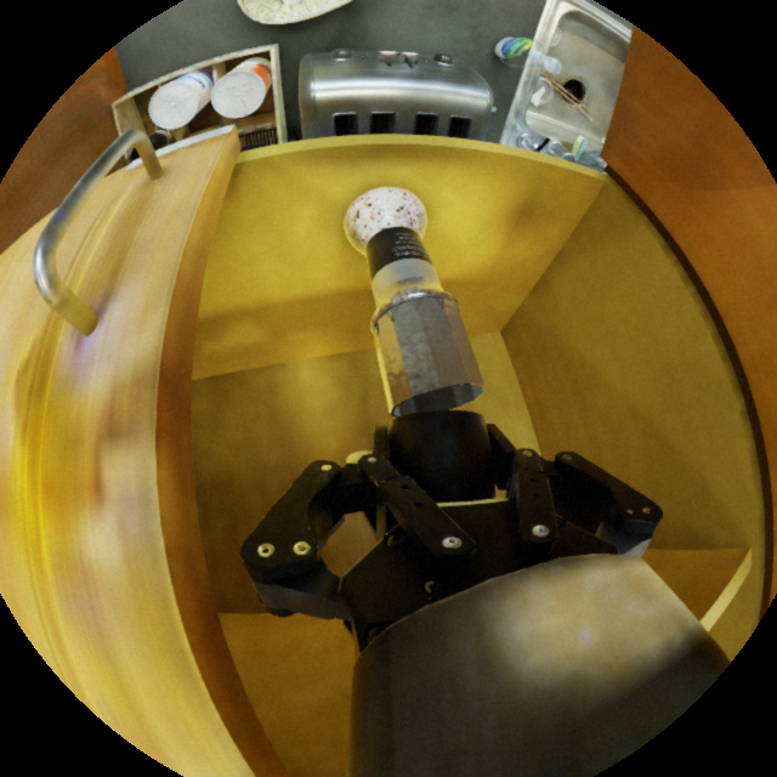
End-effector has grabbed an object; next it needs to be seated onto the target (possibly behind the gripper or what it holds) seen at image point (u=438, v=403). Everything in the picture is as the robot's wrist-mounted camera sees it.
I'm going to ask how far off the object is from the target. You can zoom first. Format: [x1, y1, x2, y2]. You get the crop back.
[360, 370, 540, 550]
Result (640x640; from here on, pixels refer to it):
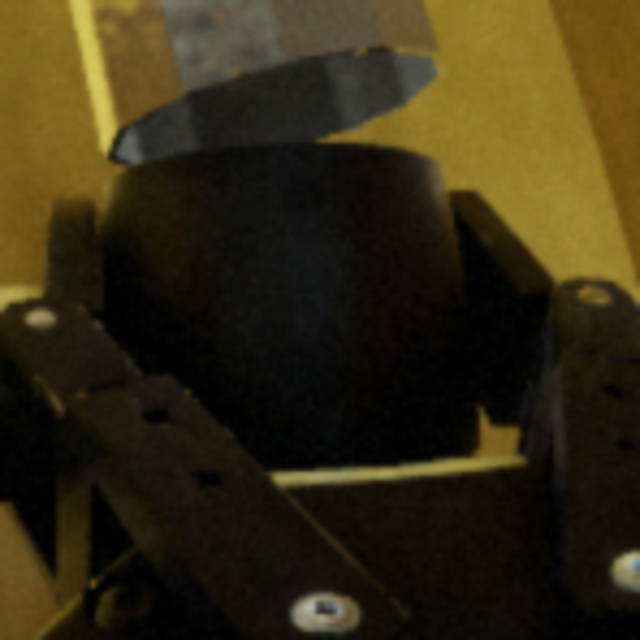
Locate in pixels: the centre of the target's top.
[278, 117]
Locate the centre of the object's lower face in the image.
[273, 178]
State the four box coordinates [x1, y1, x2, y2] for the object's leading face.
[105, 139, 441, 207]
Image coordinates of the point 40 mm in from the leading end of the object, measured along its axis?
[283, 444]
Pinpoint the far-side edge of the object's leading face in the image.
[281, 206]
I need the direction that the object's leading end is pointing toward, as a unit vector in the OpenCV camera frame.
[-0.01, -0.95, 0.30]
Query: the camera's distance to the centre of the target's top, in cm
15.3 cm
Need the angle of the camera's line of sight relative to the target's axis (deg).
76°
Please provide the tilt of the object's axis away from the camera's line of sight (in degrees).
79°
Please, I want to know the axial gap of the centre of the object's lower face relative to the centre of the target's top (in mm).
6 mm
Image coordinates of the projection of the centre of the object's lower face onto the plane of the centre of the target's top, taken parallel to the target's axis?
[264, 142]
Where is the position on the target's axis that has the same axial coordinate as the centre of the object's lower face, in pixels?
[288, 156]
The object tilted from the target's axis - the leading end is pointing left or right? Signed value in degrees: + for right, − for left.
+11
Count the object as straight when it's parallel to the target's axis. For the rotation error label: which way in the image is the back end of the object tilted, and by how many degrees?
Left, 11°
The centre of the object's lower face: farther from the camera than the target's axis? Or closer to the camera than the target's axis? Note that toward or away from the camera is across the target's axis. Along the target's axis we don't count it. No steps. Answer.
farther
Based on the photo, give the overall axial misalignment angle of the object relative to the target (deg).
11°
